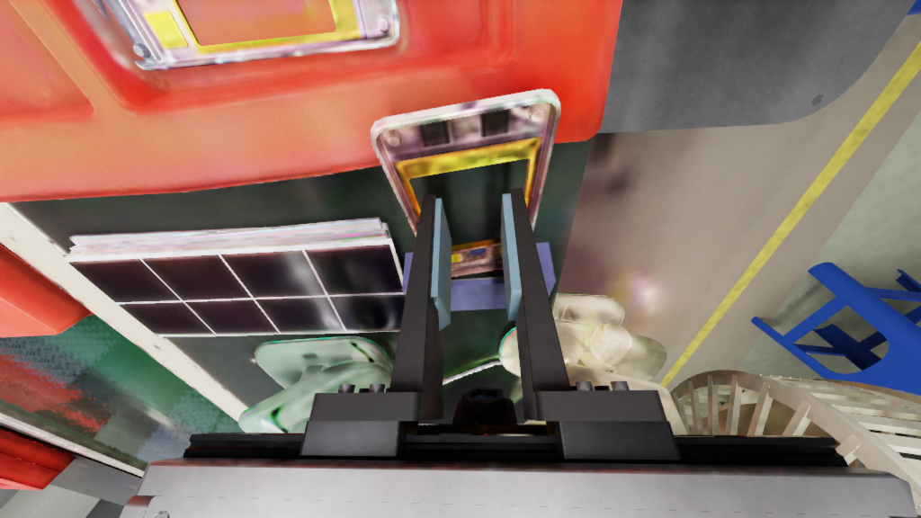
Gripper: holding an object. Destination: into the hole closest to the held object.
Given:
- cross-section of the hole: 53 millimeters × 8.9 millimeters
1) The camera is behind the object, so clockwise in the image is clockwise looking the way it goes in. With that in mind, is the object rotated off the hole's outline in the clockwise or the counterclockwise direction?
It's rotated off in the counterclockwise direction.
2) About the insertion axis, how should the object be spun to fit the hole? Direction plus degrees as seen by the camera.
CW 6°
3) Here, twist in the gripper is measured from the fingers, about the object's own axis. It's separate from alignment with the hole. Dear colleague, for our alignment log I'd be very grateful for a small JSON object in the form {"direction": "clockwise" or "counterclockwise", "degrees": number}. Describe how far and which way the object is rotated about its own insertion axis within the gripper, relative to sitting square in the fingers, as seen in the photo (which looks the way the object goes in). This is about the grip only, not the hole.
{"direction": "counterclockwise", "degrees": 7}
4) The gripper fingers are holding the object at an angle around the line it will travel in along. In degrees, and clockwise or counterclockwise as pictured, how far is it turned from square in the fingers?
7 degrees, counterclockwise
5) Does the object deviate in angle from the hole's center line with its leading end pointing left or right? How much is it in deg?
Left, 1 deg
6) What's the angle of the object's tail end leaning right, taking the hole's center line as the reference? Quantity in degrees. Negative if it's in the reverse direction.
1
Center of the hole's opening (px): [476, 270]
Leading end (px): [480, 269]
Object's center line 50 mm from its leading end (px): [474, 215]
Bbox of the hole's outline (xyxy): [428, 260, 526, 281]
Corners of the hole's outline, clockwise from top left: [429, 266], [524, 260], [526, 275], [428, 281]
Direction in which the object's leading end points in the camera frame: [0.11, 0.45, 0.89]
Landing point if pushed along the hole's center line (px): [480, 270]
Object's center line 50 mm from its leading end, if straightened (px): [471, 214]
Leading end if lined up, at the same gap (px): [476, 269]
